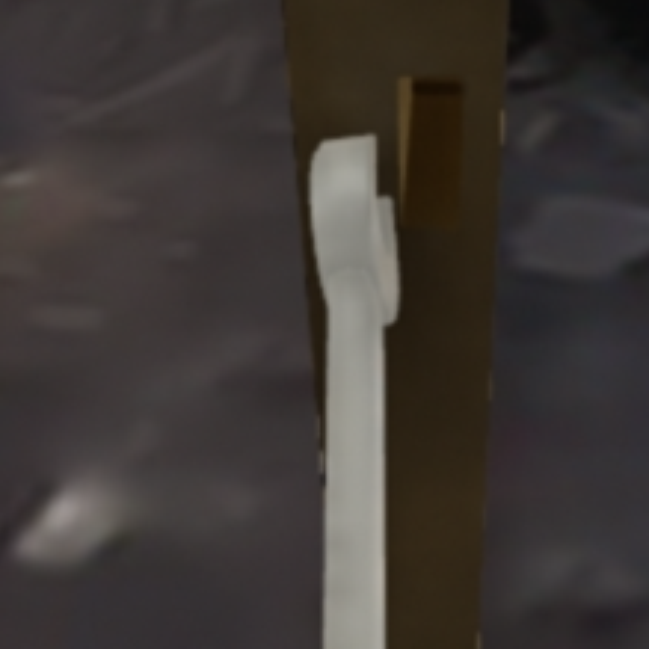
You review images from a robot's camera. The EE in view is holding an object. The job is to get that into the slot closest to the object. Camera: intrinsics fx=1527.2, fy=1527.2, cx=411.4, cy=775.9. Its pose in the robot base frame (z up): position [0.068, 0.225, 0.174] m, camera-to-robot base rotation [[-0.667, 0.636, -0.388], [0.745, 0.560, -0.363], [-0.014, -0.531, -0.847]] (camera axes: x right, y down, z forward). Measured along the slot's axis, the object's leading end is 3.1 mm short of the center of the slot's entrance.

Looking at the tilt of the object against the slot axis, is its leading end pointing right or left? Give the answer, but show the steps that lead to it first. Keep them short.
Leading end at (356, 169)
30 mm back along its center line: (355, 452)
If it were straight, that would be at (331, 409)
The difference has a component of 26.9 px right
At about 12.35 px/mm, that's 26.9 / 12.35 = 2.2 mm
Its tail end leans asin(2.2 / 30) = 4° that way, so its leading end points left
So: left

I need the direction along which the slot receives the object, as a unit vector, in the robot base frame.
[-0.78, -0.63, 0.00]

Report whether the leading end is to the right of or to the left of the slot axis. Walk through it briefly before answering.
Leading end at (356, 169), slot at (430, 156)
Gap along the axis ≈ 3.1 mm
Pushed straight in, it lands at (359, 147)
Its miss has a component of 71.8 px left
Scale that way ≈ 10.98 px/mm
Offset = 71.8 / 10.98 = 6.5 mm
So: left

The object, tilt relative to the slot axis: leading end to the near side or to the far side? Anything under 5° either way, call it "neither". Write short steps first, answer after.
If it were straight, the object would be seen about 37° from end-on
It's seen about 47° from end-on
Its tail end leans 47 - 37 = 10° to the far side, so its leading end points to the near side
So: near side

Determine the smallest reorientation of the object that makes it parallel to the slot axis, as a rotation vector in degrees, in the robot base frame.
[7, -8, -3]

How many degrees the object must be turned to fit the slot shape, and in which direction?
9° clockwise

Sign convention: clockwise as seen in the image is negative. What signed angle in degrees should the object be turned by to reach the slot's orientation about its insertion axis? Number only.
-9

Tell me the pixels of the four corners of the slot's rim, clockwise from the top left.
(398, 76), (462, 77), (459, 230), (400, 228)

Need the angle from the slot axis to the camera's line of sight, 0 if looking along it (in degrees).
36°

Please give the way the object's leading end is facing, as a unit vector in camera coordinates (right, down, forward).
[-0.01, -0.93, 0.37]

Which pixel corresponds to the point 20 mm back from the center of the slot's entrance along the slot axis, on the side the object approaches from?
(420, 306)
